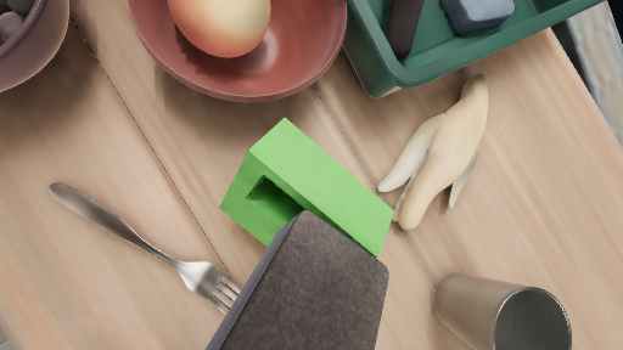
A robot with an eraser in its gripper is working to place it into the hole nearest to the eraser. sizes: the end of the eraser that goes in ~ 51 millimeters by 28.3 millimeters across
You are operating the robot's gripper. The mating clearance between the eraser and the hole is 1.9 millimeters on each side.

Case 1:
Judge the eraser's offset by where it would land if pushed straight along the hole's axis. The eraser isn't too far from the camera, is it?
No, it isn't.

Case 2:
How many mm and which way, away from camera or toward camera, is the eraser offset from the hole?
8 mm toward the camera.

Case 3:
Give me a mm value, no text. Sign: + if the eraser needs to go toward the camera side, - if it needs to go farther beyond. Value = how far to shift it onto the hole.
-8

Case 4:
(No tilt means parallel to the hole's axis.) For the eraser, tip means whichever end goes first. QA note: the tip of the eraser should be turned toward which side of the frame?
Right

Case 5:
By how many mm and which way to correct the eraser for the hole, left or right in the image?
25 mm left

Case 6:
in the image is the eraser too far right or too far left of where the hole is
too far right
